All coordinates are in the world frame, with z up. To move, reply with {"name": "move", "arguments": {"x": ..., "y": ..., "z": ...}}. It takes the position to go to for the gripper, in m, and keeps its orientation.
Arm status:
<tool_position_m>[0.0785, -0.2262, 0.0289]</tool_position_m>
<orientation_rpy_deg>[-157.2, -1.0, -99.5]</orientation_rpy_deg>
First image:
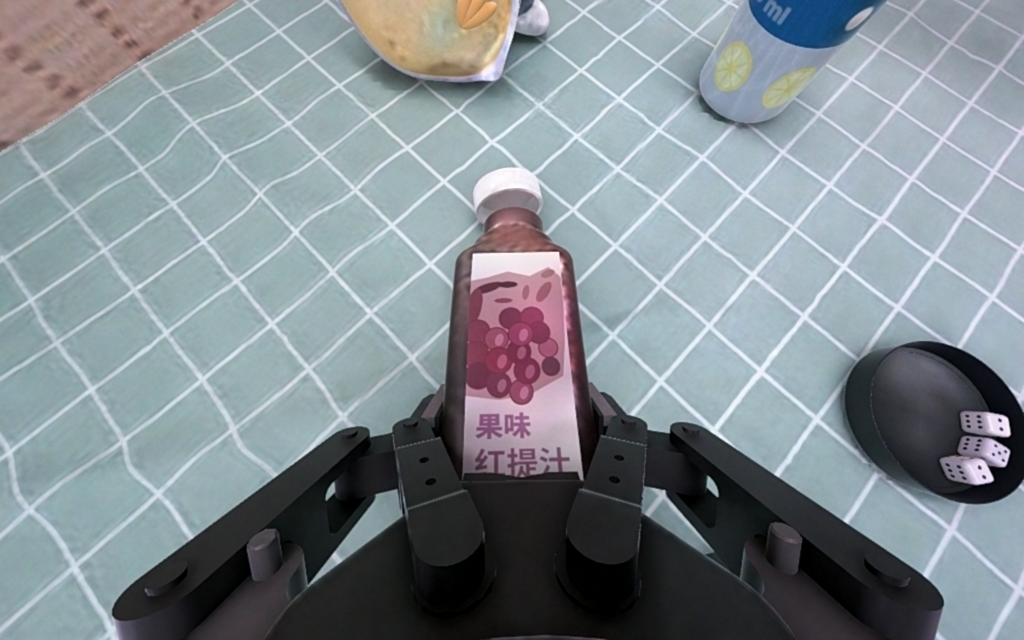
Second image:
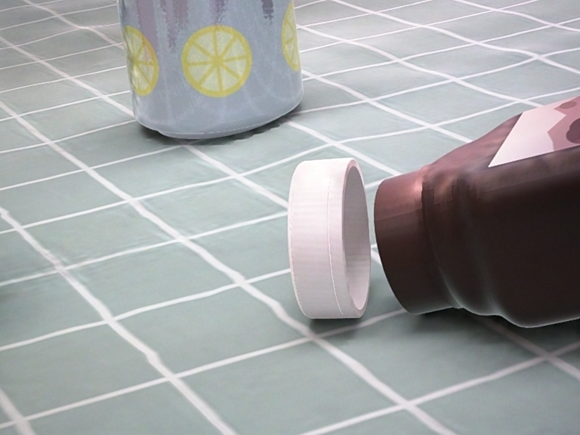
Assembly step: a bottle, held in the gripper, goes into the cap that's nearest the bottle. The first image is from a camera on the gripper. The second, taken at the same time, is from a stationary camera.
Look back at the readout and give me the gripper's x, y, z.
[0.0785, -0.2262, 0.0289]
